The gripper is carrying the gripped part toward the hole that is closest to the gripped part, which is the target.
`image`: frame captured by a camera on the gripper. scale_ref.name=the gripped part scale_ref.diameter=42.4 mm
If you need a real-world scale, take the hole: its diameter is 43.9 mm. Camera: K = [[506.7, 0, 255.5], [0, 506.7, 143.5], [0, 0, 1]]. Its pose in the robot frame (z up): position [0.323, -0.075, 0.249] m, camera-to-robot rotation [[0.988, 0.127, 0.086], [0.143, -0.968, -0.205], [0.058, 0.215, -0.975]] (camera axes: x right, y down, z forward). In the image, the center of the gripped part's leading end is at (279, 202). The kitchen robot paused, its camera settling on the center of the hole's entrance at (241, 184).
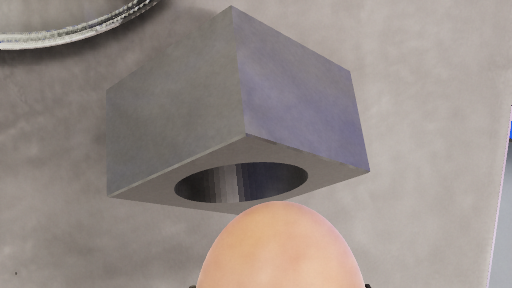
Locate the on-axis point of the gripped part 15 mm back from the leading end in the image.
(279, 261)

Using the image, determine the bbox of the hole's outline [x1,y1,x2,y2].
[174, 162, 308, 203]

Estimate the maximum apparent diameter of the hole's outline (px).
135

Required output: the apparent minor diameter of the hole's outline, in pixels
38

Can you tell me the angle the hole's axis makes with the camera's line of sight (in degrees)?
74

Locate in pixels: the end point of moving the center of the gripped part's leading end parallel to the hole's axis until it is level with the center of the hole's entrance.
(272, 149)

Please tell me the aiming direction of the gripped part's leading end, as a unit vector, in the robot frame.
[-0.08, 0.83, -0.55]

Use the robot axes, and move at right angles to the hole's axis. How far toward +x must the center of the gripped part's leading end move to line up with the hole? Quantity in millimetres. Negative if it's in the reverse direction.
-5

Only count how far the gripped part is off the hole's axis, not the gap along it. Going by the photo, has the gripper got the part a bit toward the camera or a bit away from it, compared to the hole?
A bit toward the camera, 31 mm.

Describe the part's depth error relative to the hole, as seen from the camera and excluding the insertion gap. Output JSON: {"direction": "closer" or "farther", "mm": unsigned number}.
{"direction": "closer", "mm": 31}

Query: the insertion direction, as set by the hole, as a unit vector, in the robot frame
[-0.20, 0.81, -0.55]

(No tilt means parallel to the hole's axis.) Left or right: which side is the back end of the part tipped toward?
Left
